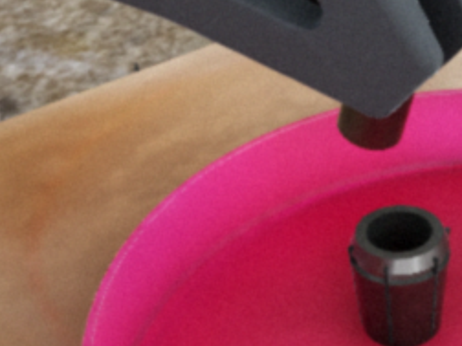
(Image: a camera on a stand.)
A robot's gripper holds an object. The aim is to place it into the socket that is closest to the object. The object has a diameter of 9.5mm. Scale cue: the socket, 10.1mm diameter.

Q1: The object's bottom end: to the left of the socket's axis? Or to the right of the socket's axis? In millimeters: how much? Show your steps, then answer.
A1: Bottom at (369, 129), socket at (399, 231)
Gap along the axis ≈ 20.9 mm
Pushed straight in, it lands at (374, 247)
Its miss has a component of 25.1 px to the left
Scale that way ≈ 6.6 px/mm
Offset = 25.1 / 6.6 = 3.8 mm
Answer: Left, 3.8 mm
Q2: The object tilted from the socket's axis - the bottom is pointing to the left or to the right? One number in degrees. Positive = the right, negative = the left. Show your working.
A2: Bottom at (369, 129)
10 mm back along its center line: (384, 75)
If it were straight, that would be at (366, 68)
The difference has a component of 17.2 px to the right
At about 7.24 px/mm, that's 17.2 / 7.24 = 2.4 mm
Its back end leans asin(2.4 / 10) = 14° that way, so its bottom points to the left
Answer: -14
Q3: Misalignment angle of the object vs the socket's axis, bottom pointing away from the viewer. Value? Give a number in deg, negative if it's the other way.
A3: +10
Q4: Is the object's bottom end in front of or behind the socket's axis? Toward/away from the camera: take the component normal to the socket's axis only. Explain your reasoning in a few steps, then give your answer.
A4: Bottom at (369, 129), socket at (399, 231)
Gap along the axis ≈ 20.9 mm
Pushed straight in, it lands at (374, 247)
Its miss has a component of 15.1 px toward the viewer
Scale that way ≈ 4.05 px/mm
Offset = 15.1 / 4.05 = 3.7 mm
Answer: In front
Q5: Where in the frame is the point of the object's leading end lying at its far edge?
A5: (370, 107)
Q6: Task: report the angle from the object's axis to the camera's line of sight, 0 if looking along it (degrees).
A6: 50 degrees
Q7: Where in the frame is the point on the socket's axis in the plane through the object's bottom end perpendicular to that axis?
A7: (395, 114)
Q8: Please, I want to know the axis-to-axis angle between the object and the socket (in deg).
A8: 17 degrees
